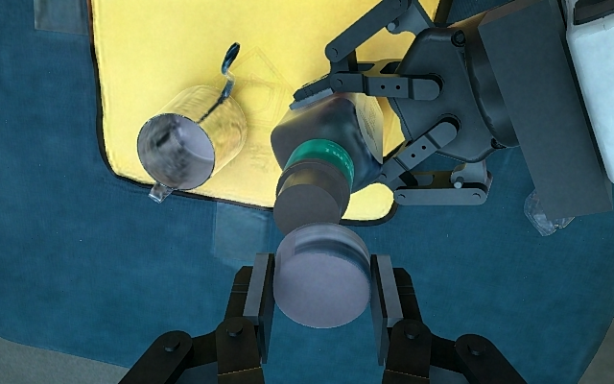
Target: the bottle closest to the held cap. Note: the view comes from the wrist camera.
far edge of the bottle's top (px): (298, 242)

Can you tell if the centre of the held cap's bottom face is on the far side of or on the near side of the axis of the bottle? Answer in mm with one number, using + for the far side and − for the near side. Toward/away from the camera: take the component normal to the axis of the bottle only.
4.2

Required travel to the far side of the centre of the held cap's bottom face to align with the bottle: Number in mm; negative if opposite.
-4.2
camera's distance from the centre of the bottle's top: 22.5 cm
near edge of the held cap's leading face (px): (334, 222)
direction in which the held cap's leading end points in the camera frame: [0.03, -0.49, 0.87]
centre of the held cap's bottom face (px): (322, 260)
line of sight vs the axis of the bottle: 29.0°

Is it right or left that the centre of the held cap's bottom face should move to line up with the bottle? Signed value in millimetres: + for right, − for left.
-12.6

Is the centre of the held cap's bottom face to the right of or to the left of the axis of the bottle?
right
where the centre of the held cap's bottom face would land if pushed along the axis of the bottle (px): (329, 230)

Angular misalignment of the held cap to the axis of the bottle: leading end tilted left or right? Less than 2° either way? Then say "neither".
left

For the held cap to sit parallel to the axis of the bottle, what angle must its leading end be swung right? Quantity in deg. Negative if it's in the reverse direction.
8.1
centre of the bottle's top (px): (306, 215)
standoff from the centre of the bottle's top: 26.6 mm
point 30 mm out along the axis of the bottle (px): (294, 248)

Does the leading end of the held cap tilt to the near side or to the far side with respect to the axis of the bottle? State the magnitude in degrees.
near side, 2.5°

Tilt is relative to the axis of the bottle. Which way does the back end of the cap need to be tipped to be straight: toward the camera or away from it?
The back end needs to be tipped toward the camera.
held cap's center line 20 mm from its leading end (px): (322, 292)
